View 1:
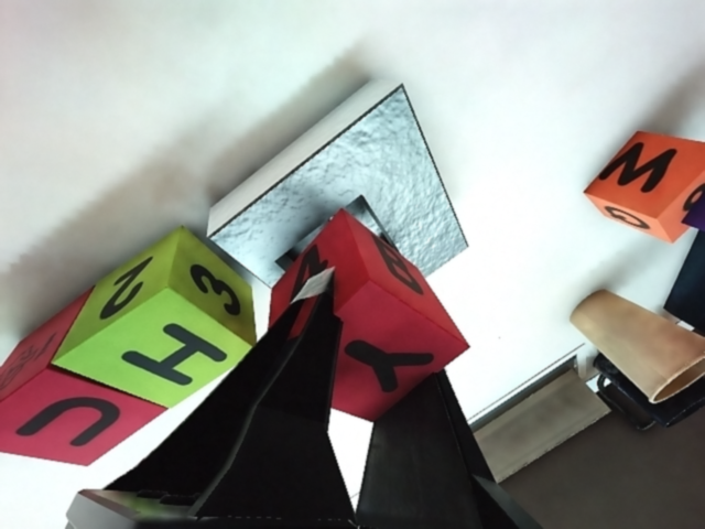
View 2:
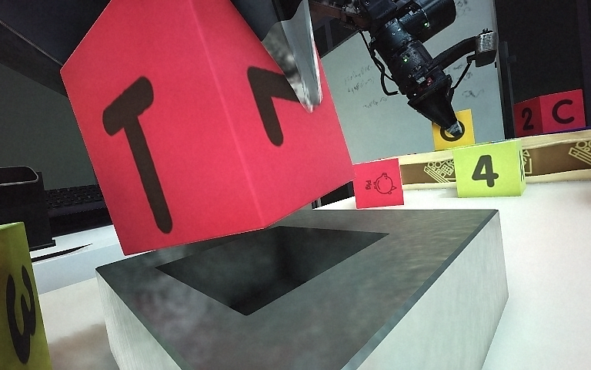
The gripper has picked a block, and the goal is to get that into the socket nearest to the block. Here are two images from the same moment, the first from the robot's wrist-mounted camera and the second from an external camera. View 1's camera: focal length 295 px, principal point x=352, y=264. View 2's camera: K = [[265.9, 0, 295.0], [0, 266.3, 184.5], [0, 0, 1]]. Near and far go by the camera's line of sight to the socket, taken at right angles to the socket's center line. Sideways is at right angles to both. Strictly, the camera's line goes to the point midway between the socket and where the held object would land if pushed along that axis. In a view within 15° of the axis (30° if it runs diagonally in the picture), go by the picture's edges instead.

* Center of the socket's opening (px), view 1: x=346, y=262
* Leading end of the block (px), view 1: x=346, y=277
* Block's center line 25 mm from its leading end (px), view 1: x=356, y=312
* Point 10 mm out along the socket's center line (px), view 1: x=352, y=273
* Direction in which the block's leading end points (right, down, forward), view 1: [-0.18, -0.53, 0.83]
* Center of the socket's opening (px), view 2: x=270, y=250
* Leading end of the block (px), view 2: x=251, y=213
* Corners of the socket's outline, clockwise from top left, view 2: x=153, y=267, x=279, y=225, x=390, y=233, x=246, y=316
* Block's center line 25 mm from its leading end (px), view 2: x=224, y=131
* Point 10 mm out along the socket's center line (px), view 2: x=265, y=217
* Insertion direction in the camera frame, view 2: [0.15, 0.99, 0.05]
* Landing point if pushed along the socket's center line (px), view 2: x=257, y=253
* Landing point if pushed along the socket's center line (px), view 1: x=339, y=263

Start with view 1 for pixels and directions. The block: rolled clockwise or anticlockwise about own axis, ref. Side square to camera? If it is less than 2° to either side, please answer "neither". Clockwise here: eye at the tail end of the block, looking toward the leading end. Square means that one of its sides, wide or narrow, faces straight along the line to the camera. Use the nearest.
Anticlockwise

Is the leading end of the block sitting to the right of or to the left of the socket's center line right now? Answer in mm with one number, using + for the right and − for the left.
-3.5

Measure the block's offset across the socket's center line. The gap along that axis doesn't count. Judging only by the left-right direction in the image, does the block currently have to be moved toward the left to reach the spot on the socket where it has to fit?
No

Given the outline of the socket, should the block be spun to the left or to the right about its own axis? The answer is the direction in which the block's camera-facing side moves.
Right

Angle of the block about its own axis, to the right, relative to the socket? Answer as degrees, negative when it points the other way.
-14.7

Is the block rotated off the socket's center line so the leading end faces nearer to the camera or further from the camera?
Further

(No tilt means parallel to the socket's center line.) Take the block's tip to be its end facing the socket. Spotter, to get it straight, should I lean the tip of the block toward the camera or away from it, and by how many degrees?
Toward the camera, 5.6°
